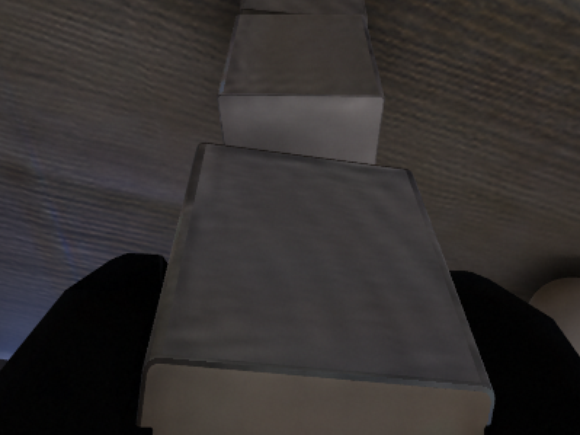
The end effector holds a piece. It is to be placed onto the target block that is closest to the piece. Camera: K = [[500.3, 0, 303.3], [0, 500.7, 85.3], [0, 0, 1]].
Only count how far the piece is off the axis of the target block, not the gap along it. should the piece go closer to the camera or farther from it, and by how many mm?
farther from the camera, 6 mm
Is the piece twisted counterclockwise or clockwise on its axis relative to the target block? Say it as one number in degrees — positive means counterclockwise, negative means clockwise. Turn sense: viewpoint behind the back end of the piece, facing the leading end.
-7.0
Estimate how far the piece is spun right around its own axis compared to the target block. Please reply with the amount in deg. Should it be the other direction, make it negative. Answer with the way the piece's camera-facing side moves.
7.0
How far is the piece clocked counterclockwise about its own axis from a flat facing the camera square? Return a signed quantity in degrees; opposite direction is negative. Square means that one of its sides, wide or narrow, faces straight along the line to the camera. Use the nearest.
-5.2
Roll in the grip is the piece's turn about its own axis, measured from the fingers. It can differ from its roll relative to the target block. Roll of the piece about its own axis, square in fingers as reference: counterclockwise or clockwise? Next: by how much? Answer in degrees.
clockwise, 4.4°
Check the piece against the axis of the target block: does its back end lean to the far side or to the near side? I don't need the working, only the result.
near side
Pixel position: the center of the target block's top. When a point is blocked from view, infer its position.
(301,152)
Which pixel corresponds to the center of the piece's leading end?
(295,234)
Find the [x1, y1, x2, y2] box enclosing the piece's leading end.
[192, 139, 415, 313]
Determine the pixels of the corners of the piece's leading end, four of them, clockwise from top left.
(198,139), (415,163), (375,313), (192,295)
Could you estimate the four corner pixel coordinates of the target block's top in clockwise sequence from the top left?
(215,94), (386,95), (372,202), (229,200)
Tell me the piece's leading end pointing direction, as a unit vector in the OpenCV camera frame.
[0.01, -0.44, 0.90]
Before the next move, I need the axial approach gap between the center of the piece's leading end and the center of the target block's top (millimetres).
24 mm
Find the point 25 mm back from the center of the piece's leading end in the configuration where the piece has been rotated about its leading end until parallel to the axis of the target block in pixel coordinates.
(287,422)
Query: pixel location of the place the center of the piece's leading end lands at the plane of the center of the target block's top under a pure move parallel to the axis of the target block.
(299,129)
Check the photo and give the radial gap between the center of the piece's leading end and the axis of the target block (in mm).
6 mm
